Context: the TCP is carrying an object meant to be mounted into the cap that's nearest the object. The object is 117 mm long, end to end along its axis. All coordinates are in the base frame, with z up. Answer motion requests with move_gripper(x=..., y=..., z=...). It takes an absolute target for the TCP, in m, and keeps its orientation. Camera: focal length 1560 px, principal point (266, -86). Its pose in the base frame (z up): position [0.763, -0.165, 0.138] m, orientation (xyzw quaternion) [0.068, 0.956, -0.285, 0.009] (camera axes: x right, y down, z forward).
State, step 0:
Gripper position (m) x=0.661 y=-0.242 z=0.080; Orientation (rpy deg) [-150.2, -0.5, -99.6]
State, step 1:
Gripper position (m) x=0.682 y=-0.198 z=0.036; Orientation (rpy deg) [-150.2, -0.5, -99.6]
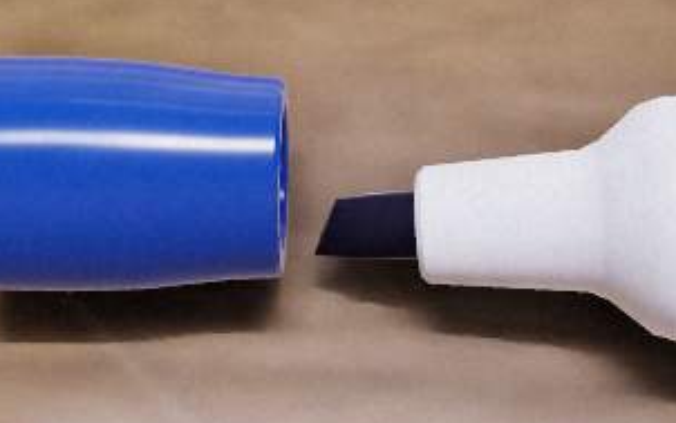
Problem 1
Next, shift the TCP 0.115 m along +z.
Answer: move_gripper(x=0.682, y=-0.198, z=0.151)
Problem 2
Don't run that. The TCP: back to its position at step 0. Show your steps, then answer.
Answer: Now at x=0.682 y=-0.198 z=0.036
Move by x=-0.021 y=-0.044 z=0.044
x: 0.682 - 0.021 = 0.661
y: -0.198 - 0.044 = -0.242
z: 0.036 + 0.044 = 0.080
Answer: move_gripper(x=0.661, y=-0.242, z=0.080)
